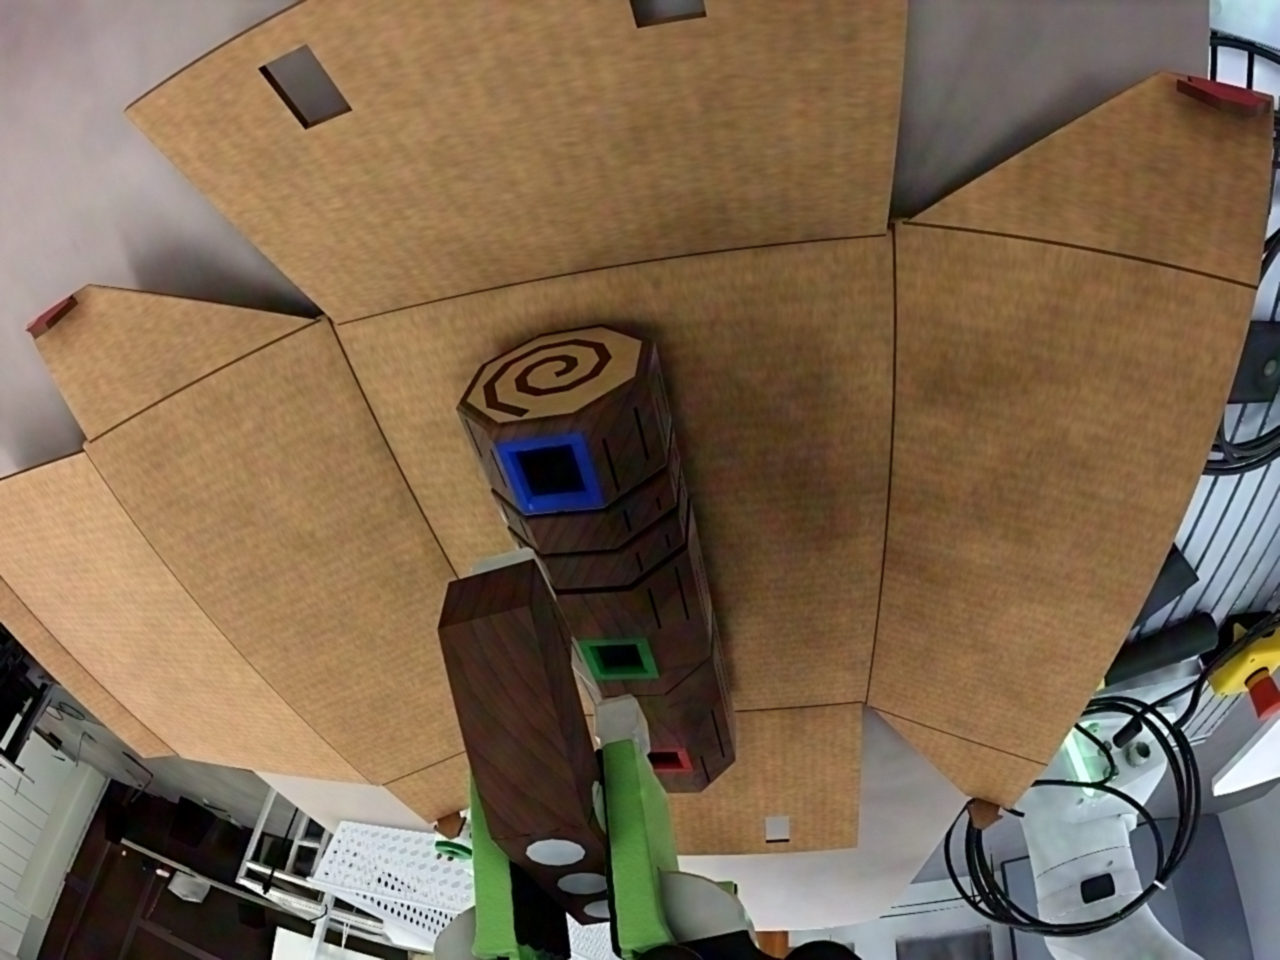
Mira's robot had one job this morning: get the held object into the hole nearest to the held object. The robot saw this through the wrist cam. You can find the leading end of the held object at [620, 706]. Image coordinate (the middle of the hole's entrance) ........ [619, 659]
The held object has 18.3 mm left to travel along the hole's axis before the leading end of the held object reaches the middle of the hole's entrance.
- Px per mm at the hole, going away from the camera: 1.8
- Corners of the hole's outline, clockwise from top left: [590, 647], [637, 645], [646, 671], [602, 673]
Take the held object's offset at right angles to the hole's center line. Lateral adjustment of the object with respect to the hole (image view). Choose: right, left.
Left
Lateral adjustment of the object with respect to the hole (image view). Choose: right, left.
Left
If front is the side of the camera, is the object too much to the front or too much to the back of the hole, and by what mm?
Too much to the front, 3.9 mm.
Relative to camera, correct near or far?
Far
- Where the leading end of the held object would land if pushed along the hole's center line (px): [626, 653]
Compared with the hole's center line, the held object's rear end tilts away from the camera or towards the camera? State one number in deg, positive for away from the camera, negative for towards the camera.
-11
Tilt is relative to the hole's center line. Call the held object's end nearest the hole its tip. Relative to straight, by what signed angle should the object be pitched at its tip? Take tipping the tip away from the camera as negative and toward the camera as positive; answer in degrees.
+11°
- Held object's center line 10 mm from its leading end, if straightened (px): [615, 737]
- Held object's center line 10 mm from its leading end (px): [622, 733]
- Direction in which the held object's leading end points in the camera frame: [-0.08, -0.49, 0.87]
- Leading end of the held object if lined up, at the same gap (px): [611, 711]
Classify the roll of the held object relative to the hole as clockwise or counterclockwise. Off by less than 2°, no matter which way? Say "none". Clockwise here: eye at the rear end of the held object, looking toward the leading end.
Counterclockwise
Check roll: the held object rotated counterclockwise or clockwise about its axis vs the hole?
Counterclockwise
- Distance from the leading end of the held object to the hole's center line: 4.4 mm
